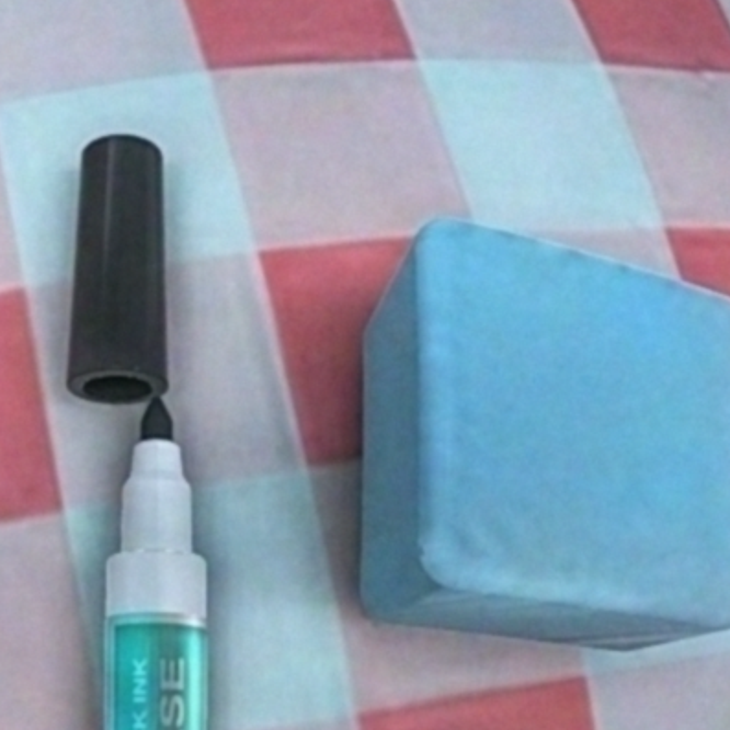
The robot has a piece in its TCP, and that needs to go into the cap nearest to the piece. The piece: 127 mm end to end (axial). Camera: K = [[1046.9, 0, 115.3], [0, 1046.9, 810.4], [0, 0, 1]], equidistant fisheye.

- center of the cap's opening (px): (117, 388)
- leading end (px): (156, 397)
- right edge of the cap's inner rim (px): (153, 388)
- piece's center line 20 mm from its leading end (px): (156, 519)
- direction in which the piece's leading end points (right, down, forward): [0.01, -1.00, -0.03]
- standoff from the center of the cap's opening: 1.4 mm
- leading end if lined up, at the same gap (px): (117, 396)
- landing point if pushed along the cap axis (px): (156, 388)
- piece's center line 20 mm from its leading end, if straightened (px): (155, 519)
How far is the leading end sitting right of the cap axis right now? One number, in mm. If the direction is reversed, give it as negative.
6.1
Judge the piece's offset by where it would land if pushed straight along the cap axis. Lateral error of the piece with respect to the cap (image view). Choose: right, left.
Right
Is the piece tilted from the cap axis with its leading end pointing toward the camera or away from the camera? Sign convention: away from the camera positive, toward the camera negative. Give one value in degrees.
1
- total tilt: 1°
